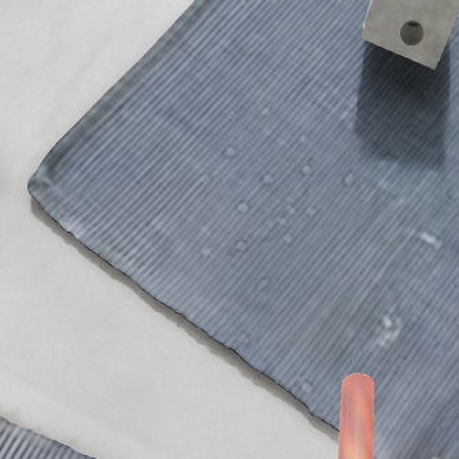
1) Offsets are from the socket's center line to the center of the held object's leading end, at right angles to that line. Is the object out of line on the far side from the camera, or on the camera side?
On the far side from the camera, 2.8 mm.

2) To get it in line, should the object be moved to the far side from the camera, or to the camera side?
To the camera side, 2.8 mm.

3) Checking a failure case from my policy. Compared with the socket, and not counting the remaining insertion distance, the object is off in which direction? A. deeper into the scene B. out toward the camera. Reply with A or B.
A

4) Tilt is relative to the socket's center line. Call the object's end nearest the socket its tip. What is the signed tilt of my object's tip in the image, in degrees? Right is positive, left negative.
-5°

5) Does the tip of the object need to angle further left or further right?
Further right
